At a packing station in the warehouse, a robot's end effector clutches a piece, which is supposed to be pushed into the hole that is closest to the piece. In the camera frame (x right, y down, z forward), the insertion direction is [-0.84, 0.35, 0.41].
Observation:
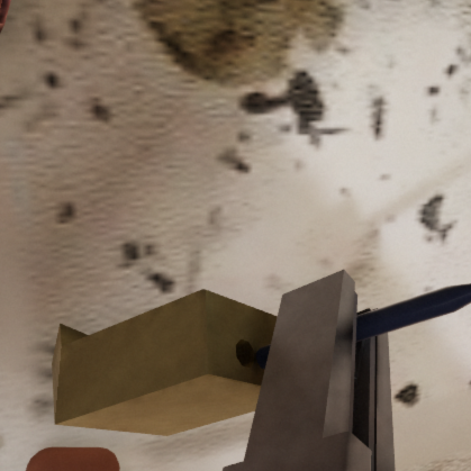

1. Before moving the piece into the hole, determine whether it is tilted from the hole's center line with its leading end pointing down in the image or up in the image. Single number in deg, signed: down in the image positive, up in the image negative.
0
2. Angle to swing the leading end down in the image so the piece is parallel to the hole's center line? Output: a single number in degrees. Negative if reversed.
0
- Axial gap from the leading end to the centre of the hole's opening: 0.7 mm
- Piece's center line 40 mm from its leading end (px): (422,307)
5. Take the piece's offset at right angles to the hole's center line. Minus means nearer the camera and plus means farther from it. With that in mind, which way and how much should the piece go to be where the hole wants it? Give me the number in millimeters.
-4.9 mm
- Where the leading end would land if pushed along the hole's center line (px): (260,359)
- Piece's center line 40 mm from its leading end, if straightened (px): (422,306)
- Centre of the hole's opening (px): (245,353)
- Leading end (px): (263,358)
